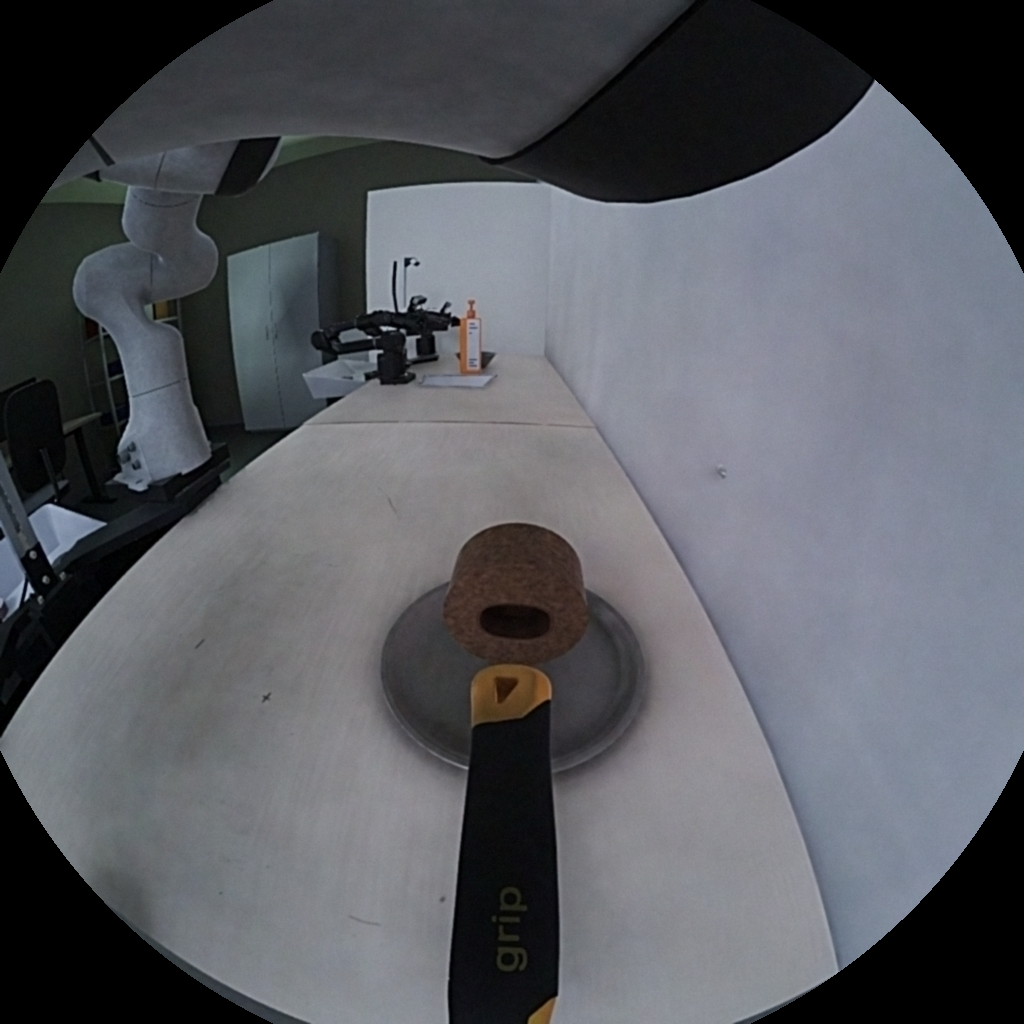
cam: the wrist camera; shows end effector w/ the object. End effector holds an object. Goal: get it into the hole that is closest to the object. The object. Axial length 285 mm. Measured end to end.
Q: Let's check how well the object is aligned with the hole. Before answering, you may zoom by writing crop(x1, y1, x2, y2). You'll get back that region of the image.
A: crop(290, 474, 840, 1024)
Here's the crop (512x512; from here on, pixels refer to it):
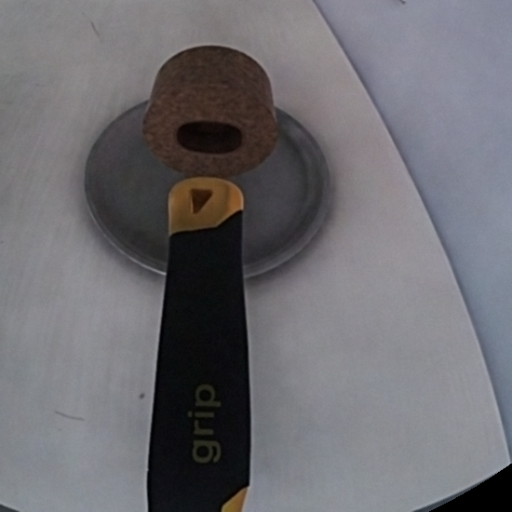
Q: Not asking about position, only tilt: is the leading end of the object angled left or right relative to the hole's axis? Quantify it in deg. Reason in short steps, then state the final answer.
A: Leading end at [206, 188]
50 mm back along its center line: [202, 271]
If it were straight, that would be at [199, 276]
The difference has a component of 2.8 px right
At about 2.37 px/mm, that's 2.8 / 2.37 = 1.2 mm
Its tail end leans asin(1.2 / 50) = 1° that way, so its leading end points left
Answer: 1 deg left
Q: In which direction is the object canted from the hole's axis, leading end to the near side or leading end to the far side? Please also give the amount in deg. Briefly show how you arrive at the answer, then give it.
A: Leading end at [206, 188]
50 mm back along its center line: [202, 271]
If it were straight, that would be at [199, 276]
The difference has a component of 4.3 px to the near side
At about 0.85 px/mm, that's 4.3 / 0.85 = 5.1 mm
Its tail end leans asin(5.1 / 50) = 6° that way, so its leading end points to the far side
Answer: 6 deg to the far side
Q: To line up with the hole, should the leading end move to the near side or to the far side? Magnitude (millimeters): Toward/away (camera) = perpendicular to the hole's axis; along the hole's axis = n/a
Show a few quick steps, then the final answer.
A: Leading end at [206, 188], hole at [209, 138]
Gap along the axis ≈ 44.3 mm
Pushed straight in, it lands at [210, 129]
Its miss has a component of 8.8 px to the near side
Scale that way ≈ 1.15 px/mm
Offset = 8.8 / 1.15 = 7.7 mm
Answer: 7.7 mm to the far side
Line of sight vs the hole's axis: 46 deg
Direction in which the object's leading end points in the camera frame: [0.03, -0.40, 0.92]
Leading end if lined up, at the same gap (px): [205, 196]
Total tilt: 6 deg
